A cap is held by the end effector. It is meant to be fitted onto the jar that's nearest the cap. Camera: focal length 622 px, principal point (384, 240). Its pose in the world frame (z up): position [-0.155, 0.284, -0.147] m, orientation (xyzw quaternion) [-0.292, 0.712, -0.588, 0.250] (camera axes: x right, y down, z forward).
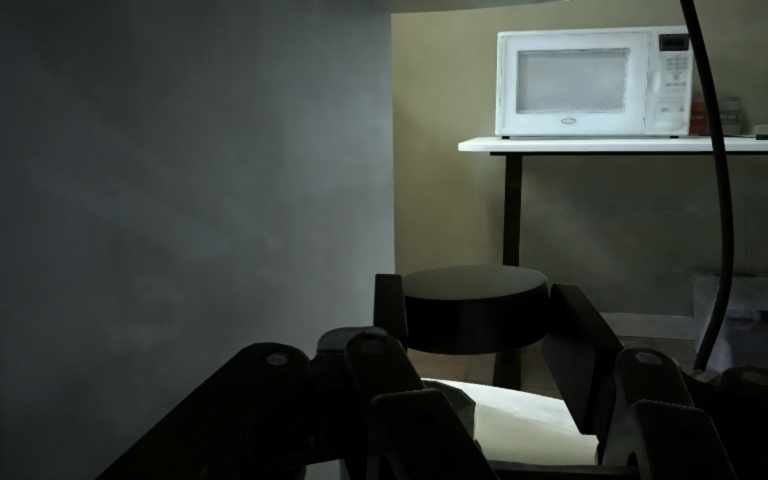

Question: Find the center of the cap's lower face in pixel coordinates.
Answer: (469, 329)
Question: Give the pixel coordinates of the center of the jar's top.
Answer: (410, 405)
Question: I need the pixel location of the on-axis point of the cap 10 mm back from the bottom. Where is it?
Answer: (466, 295)
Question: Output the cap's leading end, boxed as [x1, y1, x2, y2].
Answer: [391, 308, 550, 356]
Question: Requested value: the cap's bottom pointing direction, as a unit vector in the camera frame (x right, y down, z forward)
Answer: [0.08, 0.98, 0.15]
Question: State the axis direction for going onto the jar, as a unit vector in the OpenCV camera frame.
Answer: [0.01, 0.98, 0.18]
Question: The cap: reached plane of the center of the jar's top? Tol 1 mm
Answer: No
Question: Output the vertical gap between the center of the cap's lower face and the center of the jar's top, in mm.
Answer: 23.3
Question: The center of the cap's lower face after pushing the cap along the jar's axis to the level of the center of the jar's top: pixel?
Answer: (467, 406)
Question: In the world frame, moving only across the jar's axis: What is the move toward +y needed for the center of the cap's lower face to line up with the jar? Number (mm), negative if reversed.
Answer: 10.8
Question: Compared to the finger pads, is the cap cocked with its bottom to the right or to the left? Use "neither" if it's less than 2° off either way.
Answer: Right
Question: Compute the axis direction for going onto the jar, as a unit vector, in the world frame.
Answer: [0.00, 0.00, -1.00]
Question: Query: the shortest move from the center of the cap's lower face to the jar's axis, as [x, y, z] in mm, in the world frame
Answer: [12.8, 10.8, 0.0]
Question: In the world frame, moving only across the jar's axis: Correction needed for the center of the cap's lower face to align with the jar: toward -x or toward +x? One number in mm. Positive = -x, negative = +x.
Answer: -12.8
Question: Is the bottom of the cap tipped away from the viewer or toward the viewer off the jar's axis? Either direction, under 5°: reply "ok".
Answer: ok
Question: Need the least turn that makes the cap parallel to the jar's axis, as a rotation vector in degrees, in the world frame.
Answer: [2, -4, 0]
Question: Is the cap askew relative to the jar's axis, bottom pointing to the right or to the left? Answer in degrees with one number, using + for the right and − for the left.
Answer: 4
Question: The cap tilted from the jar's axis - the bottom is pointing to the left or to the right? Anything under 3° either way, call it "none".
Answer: Right
